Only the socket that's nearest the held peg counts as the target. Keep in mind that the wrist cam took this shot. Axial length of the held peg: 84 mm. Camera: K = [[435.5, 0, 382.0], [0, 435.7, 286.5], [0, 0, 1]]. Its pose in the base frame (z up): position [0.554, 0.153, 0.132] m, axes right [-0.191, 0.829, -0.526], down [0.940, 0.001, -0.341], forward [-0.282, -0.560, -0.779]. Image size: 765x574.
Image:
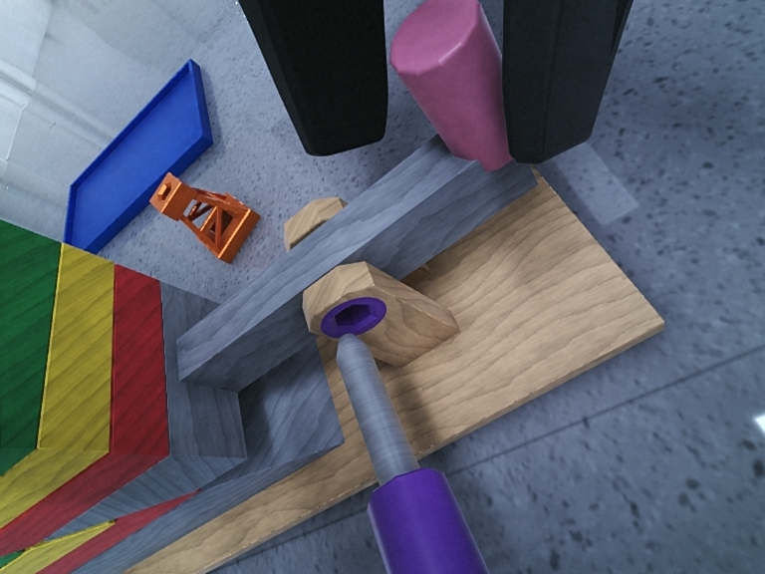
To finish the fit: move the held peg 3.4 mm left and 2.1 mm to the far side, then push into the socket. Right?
Not yet. That move goes the wrong way. Swing the held peg's rear end 2 degrees left and 9 degrees to the far side, pivoting on its leading end. Move the held peg 3.4 mm right and 2.1 mm to the far side. Then push it straight in.
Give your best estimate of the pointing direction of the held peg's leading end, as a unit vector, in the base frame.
[-0.74, -0.66, -0.12]
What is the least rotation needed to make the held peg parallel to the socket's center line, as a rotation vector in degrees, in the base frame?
[-4, 6, -6]
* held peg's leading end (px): [346, 338]
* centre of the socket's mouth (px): [354, 317]
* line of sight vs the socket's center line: 59 degrees
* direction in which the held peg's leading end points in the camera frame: [-0.34, -0.66, 0.67]
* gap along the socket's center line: 6.0 mm
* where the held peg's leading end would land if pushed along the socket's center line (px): [339, 318]
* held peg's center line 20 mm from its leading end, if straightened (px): [373, 418]
